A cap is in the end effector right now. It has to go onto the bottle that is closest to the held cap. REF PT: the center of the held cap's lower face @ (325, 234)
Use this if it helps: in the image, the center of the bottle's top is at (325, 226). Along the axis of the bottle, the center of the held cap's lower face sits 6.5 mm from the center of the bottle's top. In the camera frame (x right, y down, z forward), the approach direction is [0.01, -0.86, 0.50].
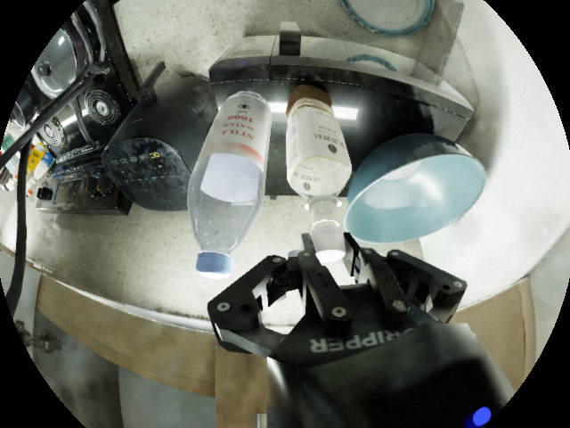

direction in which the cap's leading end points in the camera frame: [0.00, -0.82, 0.58]
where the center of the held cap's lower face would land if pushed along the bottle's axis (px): (325, 227)
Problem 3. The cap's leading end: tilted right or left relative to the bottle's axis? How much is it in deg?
left, 2°
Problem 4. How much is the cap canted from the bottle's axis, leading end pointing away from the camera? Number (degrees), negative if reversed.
5
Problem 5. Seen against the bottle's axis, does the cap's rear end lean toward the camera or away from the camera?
toward
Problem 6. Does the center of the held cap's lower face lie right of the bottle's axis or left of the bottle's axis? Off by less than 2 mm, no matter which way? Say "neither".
neither
